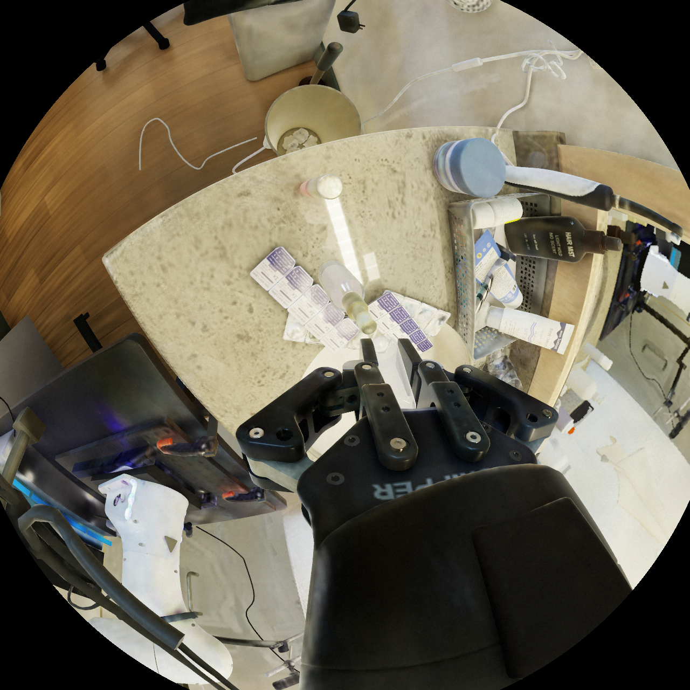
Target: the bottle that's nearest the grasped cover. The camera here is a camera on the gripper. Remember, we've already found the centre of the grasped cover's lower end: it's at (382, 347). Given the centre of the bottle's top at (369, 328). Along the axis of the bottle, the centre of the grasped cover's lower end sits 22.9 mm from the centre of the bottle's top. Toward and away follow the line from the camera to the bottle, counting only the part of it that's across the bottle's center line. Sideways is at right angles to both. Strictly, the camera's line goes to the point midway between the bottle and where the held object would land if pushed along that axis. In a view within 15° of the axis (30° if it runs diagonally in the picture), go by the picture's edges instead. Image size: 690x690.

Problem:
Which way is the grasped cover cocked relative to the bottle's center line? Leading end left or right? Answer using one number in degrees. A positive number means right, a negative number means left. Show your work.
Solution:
Leading end at (382, 347)
30 mm back along its center line: (390, 379)
If it were straight, that would be at (400, 376)
The difference has a component of 10.3 px left
At about 1.71 px/mm, that's 10.3 / 1.71 = 6.0 mm
Its tail end leans asin(6.0 / 30) = 12° that way, so its leading end points right
Answer: +12
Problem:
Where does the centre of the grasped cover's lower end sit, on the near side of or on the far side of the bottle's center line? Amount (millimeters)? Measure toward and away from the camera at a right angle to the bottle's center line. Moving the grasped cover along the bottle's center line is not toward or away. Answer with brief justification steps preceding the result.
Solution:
Leading end at (382, 347), bottle at (369, 328)
Gap along the axis ≈ 22.9 mm
Pushed straight on, it lands at (370, 330)
Its miss has a component of 2.7 px to the far side
Scale that way ≈ 1.09 px/mm
Offset = 2.7 / 1.09 = 2.5 mm
Answer: 2.5 mm to the far side
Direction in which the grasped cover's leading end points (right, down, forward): [-0.05, -0.60, 0.80]
